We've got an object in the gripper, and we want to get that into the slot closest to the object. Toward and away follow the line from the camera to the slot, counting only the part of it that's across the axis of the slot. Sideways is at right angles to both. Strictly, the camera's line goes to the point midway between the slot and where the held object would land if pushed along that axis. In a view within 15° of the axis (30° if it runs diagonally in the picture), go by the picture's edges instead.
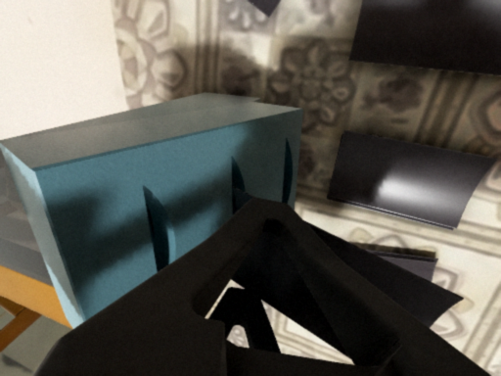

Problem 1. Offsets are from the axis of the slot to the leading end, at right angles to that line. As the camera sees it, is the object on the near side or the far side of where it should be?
the near side

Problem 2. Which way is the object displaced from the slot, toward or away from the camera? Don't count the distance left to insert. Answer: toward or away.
toward

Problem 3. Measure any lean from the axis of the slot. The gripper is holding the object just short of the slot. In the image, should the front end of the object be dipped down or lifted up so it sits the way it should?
down

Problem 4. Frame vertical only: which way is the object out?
Toward the bottom

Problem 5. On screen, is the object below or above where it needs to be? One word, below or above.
below

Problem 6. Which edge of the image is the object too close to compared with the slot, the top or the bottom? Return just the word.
bottom

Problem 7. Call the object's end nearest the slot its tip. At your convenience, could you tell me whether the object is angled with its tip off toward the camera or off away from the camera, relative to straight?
Toward
